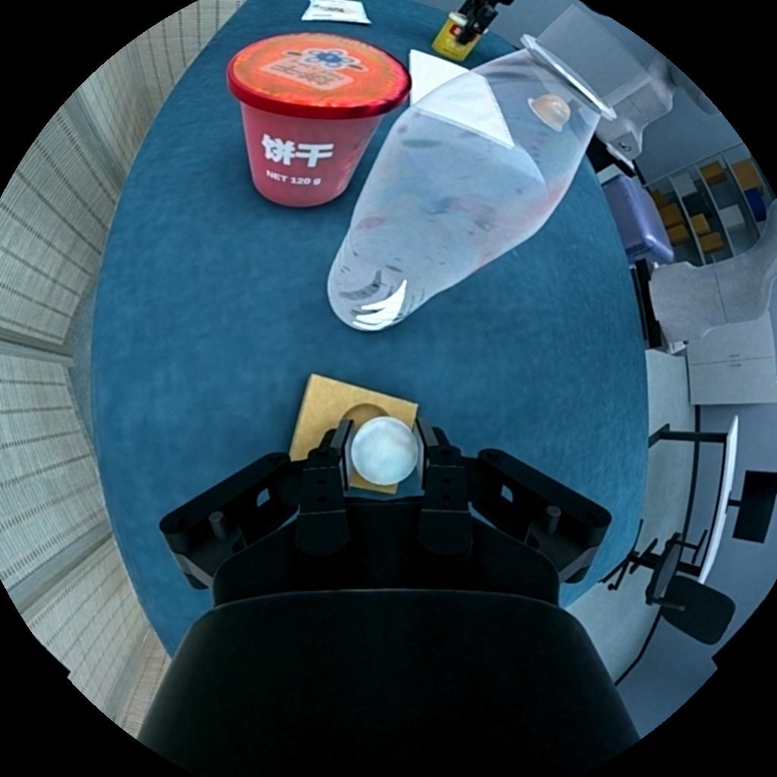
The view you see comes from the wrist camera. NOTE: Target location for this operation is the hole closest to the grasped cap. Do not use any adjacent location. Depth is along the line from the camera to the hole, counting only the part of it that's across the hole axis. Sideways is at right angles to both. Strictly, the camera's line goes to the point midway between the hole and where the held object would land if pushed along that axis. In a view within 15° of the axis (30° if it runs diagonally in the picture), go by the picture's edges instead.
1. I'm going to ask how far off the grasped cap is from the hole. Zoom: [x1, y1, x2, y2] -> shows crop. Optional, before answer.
[310, 390, 430, 510]
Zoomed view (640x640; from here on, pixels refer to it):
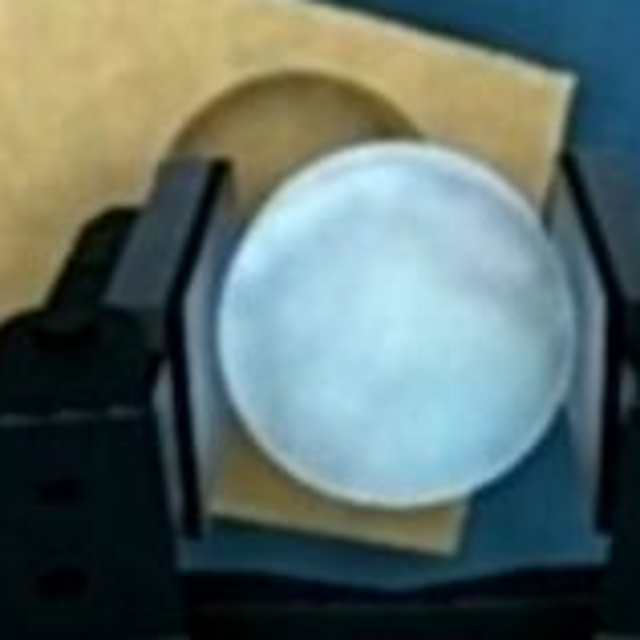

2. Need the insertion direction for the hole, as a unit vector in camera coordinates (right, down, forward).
[-0.32, 0.04, 0.95]

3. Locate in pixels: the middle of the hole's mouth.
(300, 226)

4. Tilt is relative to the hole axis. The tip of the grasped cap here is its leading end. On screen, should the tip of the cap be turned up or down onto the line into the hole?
down

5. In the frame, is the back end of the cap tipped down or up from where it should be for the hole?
down

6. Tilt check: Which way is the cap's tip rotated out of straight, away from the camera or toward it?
The tip is rotated 16° away from the camera.

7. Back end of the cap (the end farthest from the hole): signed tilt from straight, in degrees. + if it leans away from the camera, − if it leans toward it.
-16°

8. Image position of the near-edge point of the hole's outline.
(158, 163)

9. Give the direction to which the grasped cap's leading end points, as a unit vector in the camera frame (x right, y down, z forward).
[-0.01, 0.03, 1.00]

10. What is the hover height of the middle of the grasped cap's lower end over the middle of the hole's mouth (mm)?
30 mm

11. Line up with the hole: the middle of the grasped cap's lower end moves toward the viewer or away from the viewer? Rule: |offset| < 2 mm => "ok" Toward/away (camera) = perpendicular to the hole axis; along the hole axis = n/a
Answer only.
toward

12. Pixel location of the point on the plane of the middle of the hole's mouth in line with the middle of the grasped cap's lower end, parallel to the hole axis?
(317, 267)

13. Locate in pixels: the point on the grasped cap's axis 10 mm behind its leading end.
(396, 322)

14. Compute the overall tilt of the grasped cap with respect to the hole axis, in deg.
18°
